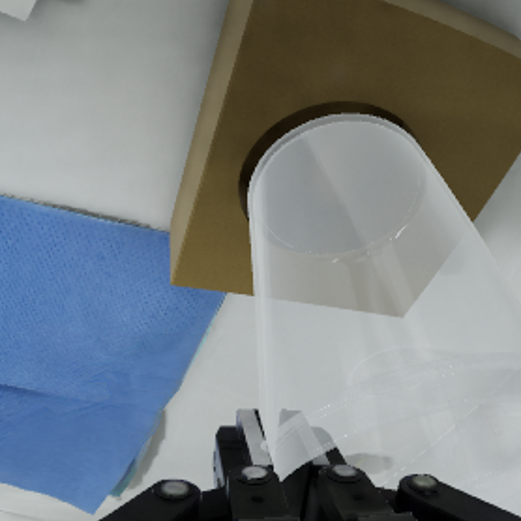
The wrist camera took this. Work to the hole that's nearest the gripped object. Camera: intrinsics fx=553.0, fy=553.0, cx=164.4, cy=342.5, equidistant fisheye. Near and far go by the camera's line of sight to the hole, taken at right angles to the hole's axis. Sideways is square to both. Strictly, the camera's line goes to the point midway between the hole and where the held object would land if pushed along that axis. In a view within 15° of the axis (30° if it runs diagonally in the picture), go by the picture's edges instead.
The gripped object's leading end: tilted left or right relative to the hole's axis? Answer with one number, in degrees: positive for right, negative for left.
0
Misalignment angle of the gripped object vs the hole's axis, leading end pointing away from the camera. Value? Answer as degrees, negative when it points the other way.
0
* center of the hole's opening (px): [334, 185]
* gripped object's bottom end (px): [340, 192]
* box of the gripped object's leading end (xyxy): [247, 112, 426, 258]
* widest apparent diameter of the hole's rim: 190 px
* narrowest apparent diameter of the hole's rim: 149 px
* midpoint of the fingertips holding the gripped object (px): [264, 439]
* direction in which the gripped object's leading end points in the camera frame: [0.00, -0.80, 0.60]
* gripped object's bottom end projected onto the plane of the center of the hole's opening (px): [336, 183]
